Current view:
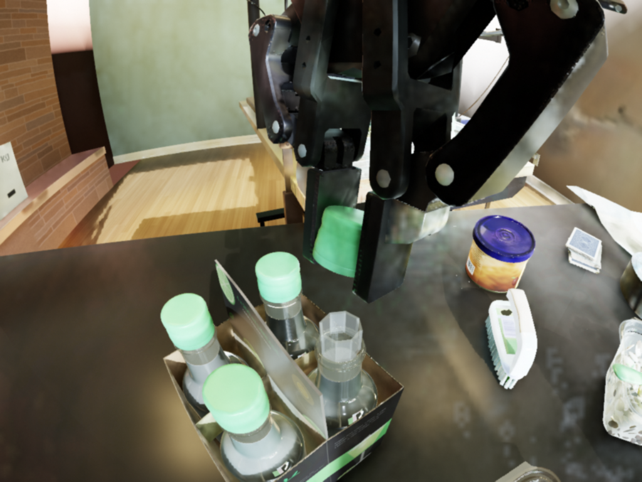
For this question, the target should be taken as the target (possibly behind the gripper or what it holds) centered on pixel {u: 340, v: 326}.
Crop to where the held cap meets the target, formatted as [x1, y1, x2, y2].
[230, 180, 450, 400]
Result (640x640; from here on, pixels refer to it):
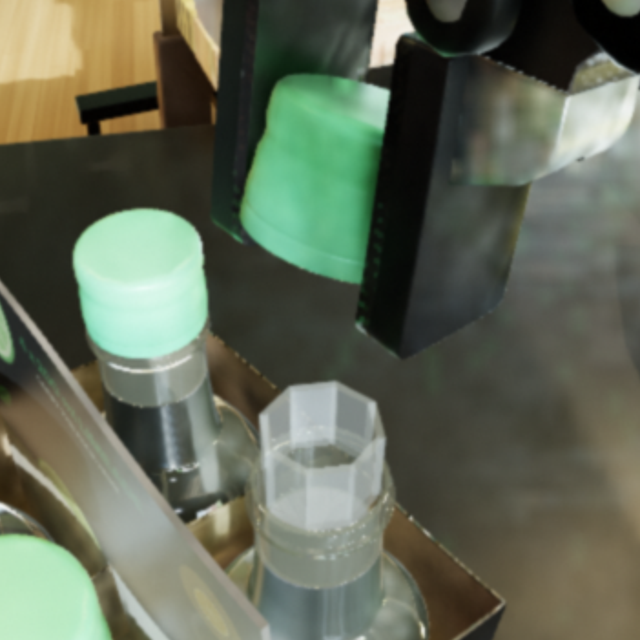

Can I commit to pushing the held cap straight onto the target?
Not yet. Tilt the held cap's tail end 15 degrees to the left and 16 degrees toward the viewer, pivoting on its leading end. Then push it straight on.
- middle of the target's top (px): (321, 426)
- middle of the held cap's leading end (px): (333, 239)
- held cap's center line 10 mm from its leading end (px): (355, 168)
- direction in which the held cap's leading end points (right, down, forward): [-0.25, 0.91, 0.32]
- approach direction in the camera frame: [0.03, 0.83, 0.56]

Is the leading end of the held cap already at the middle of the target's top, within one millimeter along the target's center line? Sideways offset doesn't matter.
no
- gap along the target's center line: 0.0384 m
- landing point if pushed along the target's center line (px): (327, 432)
